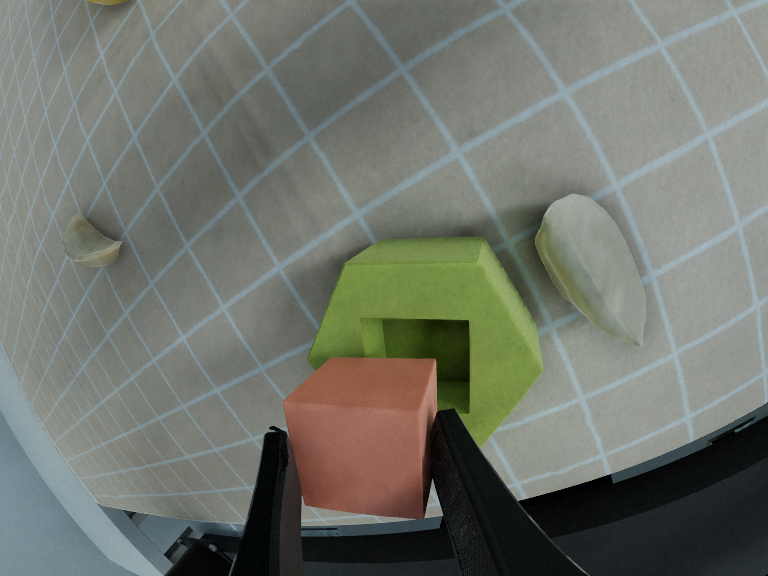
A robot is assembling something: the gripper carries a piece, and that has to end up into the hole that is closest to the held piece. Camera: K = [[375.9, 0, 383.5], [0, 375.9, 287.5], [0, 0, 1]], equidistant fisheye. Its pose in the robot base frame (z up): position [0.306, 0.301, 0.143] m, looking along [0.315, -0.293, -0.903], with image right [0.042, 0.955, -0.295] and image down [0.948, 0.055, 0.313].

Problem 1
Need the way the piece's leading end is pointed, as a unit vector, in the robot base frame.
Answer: [0.16, -0.07, -0.99]

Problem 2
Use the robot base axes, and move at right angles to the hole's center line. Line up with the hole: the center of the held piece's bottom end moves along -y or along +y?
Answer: +y

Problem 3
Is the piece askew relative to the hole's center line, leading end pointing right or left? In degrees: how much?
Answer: 0°

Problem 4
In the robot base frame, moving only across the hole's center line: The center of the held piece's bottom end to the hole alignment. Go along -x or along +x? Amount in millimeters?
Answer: -x, 11 mm

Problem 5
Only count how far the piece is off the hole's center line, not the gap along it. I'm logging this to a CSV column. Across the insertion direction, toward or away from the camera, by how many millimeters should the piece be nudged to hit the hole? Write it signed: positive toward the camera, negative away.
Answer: 13

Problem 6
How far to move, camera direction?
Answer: 13 mm toward the camera.

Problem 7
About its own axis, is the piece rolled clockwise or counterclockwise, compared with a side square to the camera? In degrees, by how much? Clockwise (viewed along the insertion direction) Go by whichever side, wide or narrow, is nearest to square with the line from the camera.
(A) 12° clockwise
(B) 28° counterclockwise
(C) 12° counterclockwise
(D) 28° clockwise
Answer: B

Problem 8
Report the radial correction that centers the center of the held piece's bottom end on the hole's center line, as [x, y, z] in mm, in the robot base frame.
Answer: [-10.8, 8.5, 0.0]

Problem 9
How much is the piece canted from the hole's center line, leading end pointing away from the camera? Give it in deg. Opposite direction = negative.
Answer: 10

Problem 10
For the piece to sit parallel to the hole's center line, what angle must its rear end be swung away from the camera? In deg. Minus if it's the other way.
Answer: 10

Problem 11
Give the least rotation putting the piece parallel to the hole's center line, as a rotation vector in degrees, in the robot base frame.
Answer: [4, 9, 0]

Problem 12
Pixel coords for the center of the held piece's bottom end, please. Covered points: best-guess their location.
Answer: [385, 406]

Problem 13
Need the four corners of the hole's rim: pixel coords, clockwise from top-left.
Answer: [359, 317], [469, 319], [469, 414], [372, 407]

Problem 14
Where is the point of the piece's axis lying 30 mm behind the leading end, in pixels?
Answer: [359, 456]

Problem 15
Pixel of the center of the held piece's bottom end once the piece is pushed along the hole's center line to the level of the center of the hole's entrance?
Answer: [392, 391]

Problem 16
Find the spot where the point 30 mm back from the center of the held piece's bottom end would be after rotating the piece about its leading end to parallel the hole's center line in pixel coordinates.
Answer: [353, 467]
